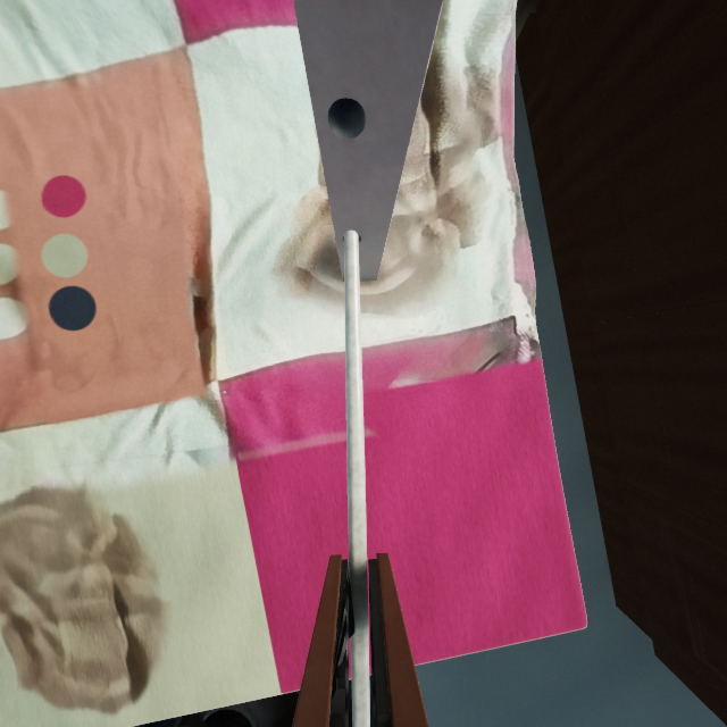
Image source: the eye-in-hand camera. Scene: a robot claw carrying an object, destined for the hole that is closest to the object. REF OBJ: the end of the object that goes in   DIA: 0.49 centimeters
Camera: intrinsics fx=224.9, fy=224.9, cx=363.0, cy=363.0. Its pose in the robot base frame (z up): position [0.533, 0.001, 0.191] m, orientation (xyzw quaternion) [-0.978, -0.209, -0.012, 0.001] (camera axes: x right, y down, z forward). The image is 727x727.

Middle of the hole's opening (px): [346, 120]
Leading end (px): [351, 232]
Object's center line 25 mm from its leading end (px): [352, 311]
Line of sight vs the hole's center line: 43°
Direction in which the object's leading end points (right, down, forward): [-0.02, -1.00, -0.08]
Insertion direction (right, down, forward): [-0.03, -1.00, 0.00]
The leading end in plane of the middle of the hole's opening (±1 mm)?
No
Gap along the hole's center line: 26.2 mm
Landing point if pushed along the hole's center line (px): [348, 151]
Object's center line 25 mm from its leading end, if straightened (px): [353, 310]
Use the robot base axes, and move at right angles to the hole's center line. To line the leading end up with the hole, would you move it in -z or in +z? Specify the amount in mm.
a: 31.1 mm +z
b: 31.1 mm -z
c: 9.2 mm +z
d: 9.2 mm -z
c
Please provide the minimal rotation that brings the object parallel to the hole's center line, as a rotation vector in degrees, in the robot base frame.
[-4, -2, 1]
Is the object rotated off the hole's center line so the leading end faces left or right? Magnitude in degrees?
1° right
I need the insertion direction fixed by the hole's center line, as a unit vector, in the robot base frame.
[-0.44, 0.90, 0.00]
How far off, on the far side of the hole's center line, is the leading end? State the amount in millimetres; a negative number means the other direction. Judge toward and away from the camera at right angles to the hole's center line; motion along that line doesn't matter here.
9.2
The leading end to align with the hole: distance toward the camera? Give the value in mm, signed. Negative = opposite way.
9.2
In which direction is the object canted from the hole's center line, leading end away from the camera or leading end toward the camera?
Toward
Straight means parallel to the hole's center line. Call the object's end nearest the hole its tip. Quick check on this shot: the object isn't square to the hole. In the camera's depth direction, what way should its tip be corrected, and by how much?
Away from the camera, 5°
